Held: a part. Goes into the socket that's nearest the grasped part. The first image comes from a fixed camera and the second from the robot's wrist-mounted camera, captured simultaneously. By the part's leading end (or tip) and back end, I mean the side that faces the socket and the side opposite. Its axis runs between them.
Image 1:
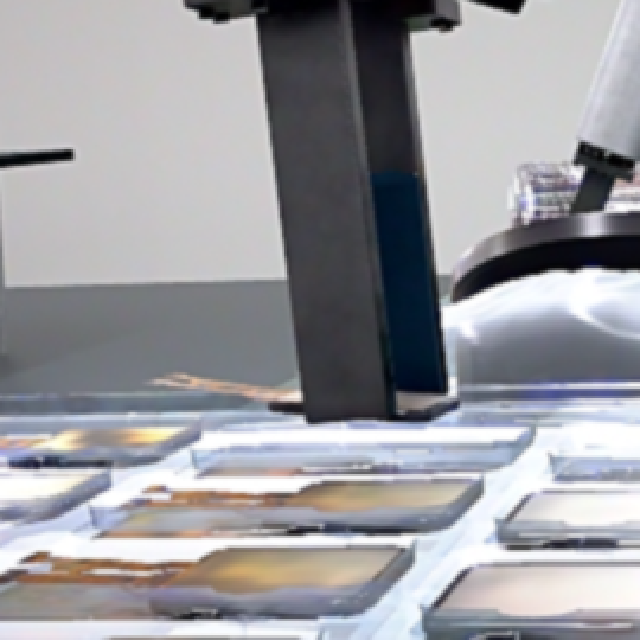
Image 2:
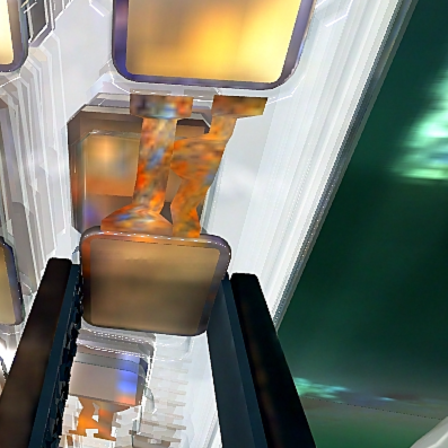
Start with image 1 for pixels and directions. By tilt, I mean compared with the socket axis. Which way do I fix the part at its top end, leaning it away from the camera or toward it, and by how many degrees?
Toward the camera, 2°

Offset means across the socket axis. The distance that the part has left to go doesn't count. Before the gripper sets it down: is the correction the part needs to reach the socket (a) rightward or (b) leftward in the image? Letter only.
b

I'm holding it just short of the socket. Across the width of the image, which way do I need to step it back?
To the left.

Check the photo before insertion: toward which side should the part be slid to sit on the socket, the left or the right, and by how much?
The left, 1 mm

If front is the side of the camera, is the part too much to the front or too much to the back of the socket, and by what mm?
Too much to the back, 4 mm.

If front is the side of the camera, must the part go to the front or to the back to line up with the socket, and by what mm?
To the front, 4 mm.

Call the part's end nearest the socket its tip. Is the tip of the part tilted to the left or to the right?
The tip is tilted to the left.

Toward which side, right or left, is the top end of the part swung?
right

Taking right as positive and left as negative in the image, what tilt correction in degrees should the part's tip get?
6°
